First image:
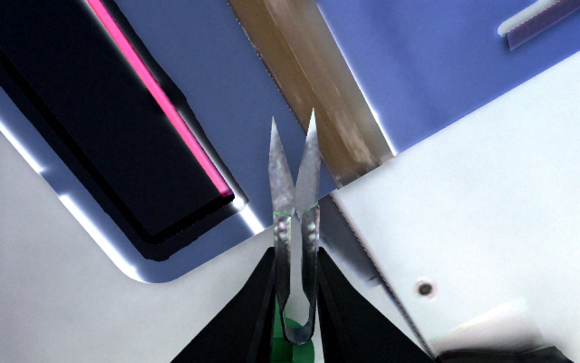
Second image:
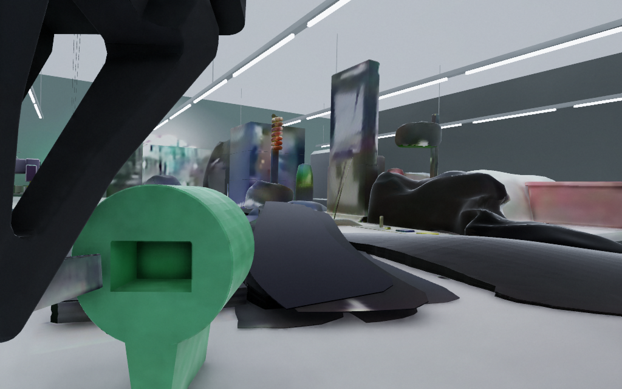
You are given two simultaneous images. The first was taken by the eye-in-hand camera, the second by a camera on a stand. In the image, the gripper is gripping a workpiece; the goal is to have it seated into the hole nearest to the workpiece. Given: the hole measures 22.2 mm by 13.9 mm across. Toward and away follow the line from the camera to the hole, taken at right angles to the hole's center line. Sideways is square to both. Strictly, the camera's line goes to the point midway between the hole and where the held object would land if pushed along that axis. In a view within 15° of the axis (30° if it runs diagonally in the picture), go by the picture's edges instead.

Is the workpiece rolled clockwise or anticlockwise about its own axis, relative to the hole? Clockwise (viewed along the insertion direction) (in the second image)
anticlockwise
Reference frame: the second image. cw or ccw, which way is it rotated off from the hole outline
ccw
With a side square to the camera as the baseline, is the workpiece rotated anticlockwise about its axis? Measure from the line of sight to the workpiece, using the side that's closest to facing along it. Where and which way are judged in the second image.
no
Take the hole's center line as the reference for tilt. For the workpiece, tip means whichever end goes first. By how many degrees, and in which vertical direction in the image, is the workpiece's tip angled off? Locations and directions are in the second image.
4° down
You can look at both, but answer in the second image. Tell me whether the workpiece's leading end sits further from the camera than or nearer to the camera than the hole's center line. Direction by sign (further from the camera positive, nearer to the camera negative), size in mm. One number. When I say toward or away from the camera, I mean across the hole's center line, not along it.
+12.6
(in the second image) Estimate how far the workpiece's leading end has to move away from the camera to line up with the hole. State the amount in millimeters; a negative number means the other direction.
-12.6
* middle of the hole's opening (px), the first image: (271, 349)
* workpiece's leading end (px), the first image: (297, 337)
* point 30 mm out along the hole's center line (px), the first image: (270, 299)
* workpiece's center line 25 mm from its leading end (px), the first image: (297, 298)
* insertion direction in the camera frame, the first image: [0.00, 0.97, 0.23]
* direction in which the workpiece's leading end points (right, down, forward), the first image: [0.02, 0.95, 0.31]
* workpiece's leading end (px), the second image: (84, 271)
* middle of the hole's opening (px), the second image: (151, 266)
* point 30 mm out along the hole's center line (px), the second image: (84, 296)
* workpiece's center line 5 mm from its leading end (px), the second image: (71, 273)
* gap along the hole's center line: 7.6 mm
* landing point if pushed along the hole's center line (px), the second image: (100, 265)
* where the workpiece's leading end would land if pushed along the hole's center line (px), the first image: (297, 349)
